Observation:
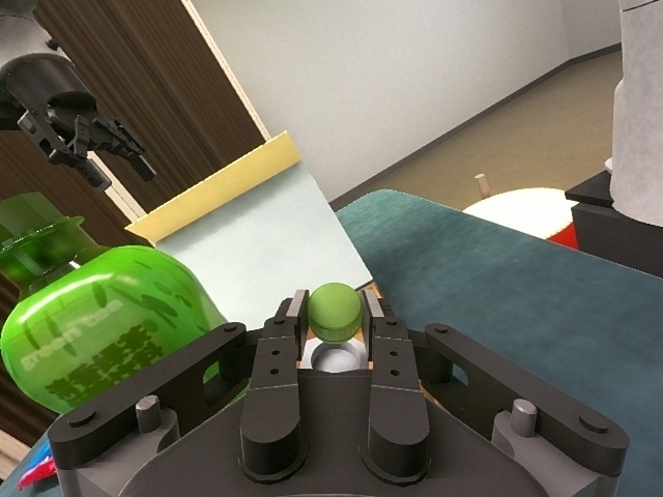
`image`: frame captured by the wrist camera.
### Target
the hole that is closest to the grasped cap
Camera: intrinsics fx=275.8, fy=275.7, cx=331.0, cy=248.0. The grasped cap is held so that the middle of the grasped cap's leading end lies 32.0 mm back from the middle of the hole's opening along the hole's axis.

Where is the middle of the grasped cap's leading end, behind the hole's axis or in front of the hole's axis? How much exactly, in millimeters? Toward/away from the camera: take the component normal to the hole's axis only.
behind, 2 mm
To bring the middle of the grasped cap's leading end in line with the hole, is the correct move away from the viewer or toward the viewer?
toward
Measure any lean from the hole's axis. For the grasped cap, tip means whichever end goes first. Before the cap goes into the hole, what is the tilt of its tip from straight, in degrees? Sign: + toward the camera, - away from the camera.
-17°
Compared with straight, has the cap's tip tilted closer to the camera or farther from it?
Farther from the camera.
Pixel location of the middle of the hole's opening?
(335, 358)
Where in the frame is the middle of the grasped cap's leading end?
(335, 318)
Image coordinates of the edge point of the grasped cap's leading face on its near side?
(335, 344)
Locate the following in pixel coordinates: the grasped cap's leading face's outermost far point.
(334, 296)
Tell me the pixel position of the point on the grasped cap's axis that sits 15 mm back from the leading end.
(334, 304)
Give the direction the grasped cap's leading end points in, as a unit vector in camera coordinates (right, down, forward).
[0.02, 0.68, 0.73]
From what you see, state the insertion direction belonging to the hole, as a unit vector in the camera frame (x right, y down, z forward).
[0.02, 0.87, 0.50]
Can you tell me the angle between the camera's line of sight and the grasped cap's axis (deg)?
28 degrees
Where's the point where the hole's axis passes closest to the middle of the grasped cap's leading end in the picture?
(334, 321)
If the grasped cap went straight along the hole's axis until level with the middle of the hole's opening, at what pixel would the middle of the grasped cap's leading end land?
(335, 356)
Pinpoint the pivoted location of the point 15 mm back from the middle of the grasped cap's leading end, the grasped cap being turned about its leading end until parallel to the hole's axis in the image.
(334, 298)
